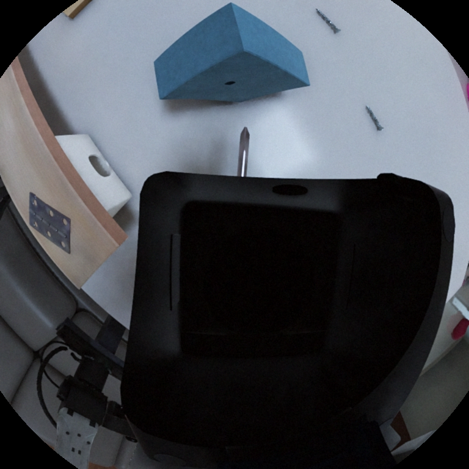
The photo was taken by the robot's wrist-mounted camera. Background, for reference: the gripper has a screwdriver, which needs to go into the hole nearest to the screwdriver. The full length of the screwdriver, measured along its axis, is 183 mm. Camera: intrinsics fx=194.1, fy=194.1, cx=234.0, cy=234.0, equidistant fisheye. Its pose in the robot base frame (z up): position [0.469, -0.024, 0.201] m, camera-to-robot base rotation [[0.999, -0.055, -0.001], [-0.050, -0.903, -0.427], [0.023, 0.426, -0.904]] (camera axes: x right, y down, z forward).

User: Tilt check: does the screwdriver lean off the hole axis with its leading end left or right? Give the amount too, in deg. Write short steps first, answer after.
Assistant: Leading end at [245, 126]
20 mm back along its center line: [242, 163]
If it were straight, that would be at [252, 163]
The difference has a component of 9.2 px left
At about 1.92 px/mm, that's 9.2 / 1.92 = 4.8 mm
Its tail end leans asin(4.8 / 20) = 14° that way, so its leading end points right
Final answer: right, 14 degrees
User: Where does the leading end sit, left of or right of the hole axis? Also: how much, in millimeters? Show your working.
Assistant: Leading end at [245, 126], hole at [229, 83]
Gap along the axis ≈ 27.3 mm
Pushed straight in, it lands at [236, 79]
Its miss has a component of 7.1 px right
Scale that way ≈ 1.91 px/mm
Offset = 7.1 / 1.91 = 3.7 mm
Final answer: right, 3.7 mm
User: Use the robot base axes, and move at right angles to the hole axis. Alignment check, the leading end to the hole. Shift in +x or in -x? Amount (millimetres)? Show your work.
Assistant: Move right ≈ -3.7 mm, along [0.99, 0.12, 0.08]
Move away from the camera ≈ 4.2 mm, along [0.08, 0.01, -1.00]
x: -3.7 × 0.99 + 4.2 × 0.08 = -3.3 mm
Final answer: -x, 3.3 mm
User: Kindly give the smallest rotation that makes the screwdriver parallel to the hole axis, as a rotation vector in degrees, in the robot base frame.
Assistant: [6, 1, 14]
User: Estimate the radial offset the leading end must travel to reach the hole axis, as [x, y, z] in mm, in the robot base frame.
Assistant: [-3.3, -0.4, -4.5]
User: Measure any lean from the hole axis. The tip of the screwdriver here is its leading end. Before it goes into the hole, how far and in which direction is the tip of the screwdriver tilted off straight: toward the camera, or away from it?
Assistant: 8° away from the camera
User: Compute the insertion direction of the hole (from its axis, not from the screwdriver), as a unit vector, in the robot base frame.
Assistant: [-0.13, 0.99, 0.00]
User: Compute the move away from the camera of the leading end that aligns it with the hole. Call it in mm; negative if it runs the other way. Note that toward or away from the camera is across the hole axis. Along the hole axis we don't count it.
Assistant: +4.2
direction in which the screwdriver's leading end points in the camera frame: [0.07, -0.94, -0.32]
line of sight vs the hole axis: 71 degrees
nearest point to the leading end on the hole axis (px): [238, 128]
